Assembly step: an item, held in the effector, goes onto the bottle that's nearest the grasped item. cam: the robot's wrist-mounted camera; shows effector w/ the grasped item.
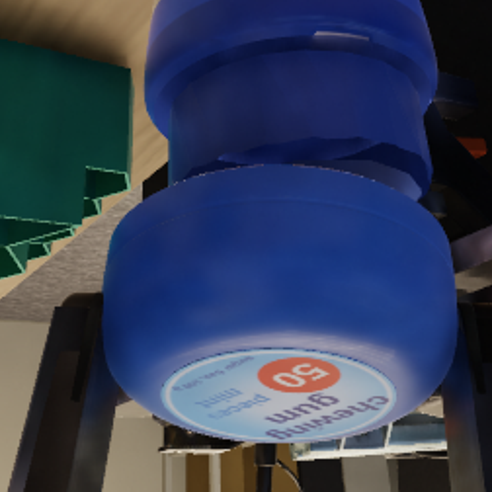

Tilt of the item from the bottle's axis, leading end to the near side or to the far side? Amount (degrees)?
Far side, 12°
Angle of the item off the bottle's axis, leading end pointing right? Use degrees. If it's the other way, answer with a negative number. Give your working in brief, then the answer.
Leading end at [280, 259]
20 mm back along its center line: [280, 390]
If it were straight, that would be at [291, 397]
The difference has a component of 9.8 px left
At about 6.94 px/mm, that's 9.8 / 6.94 = 1.4 mm
Its rear end leans asin(1.4 / 20) = 4° that way, so its leading end points right
Final answer: 4
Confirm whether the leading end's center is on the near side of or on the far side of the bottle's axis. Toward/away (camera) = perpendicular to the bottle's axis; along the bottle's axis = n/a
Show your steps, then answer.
Leading end at [280, 259], bottle at [304, 207]
Gap along the axis ≈ 12.1 mm
Pushed straight on, it lands at [275, 187]
Its miss has a component of 22.7 px to the near side
Scale that way ≈ 2.04 px/mm
Offset = 22.7 / 2.04 = 11.1 mm
Final answer: Near side
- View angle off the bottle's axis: 70°
